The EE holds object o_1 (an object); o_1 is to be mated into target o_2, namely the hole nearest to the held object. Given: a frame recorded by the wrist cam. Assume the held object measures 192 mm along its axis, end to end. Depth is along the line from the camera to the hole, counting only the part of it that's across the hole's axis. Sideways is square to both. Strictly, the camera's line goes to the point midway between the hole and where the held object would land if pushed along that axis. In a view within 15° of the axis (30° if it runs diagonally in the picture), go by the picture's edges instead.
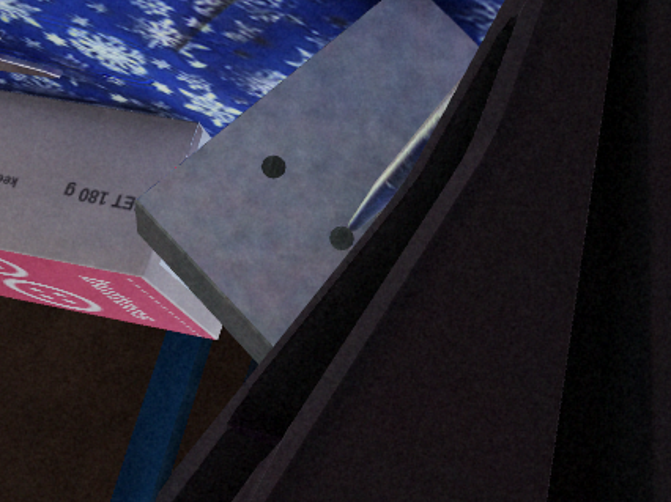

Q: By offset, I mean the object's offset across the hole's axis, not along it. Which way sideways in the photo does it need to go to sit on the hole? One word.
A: left
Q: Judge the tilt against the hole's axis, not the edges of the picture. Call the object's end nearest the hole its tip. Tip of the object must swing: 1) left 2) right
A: 2
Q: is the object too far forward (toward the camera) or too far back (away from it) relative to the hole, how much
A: too far back, 2.4 mm
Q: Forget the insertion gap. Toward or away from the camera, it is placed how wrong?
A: Too far away from the camera
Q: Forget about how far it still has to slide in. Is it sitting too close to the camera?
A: No
